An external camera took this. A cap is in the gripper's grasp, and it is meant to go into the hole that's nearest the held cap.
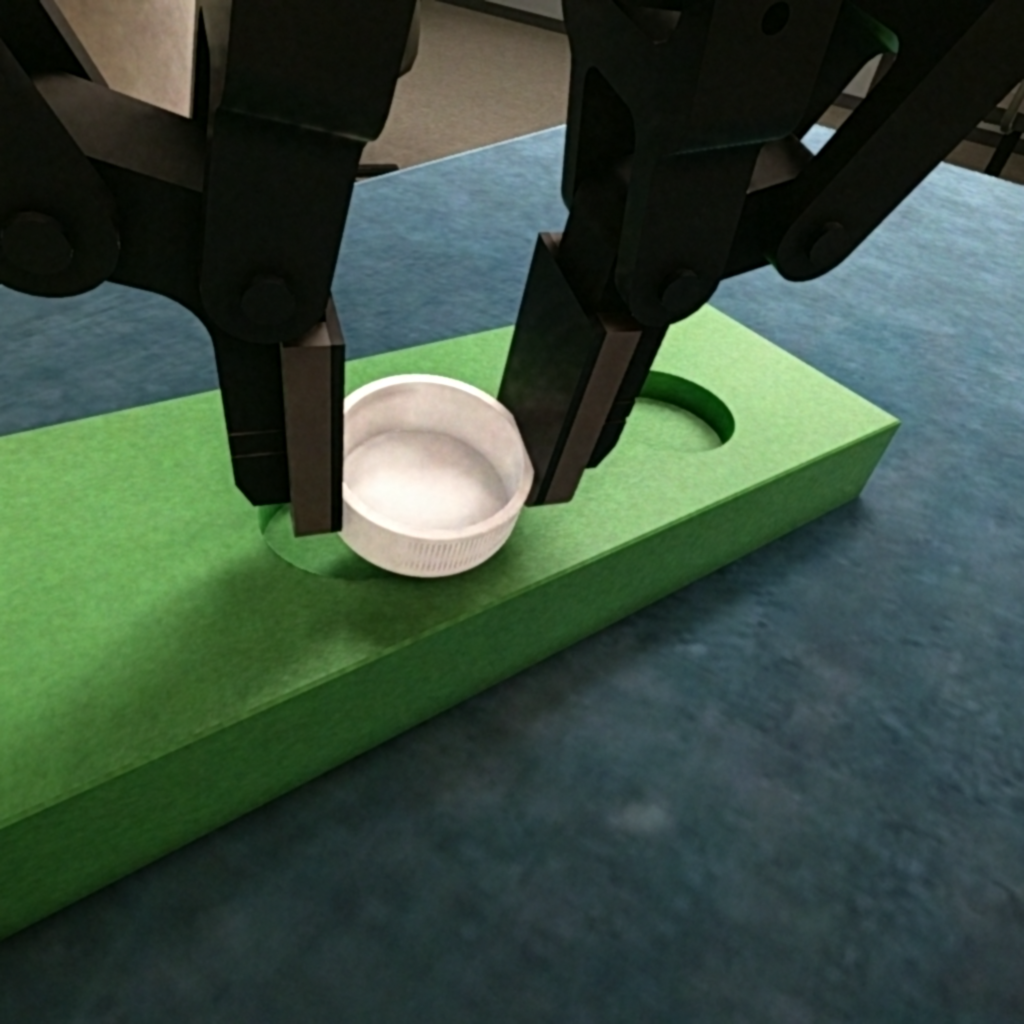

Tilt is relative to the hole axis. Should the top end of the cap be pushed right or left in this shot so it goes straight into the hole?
Left.

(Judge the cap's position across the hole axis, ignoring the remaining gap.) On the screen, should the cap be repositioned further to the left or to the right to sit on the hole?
It should be repositioned further to the left.

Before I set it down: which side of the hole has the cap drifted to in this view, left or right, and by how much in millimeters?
Right, 10.6 millimeters

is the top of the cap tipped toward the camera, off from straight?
yes

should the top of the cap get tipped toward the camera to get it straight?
no

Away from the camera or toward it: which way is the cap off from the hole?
toward

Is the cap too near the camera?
Yes

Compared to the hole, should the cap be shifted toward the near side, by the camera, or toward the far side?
Toward the far side, 4.3 mm.
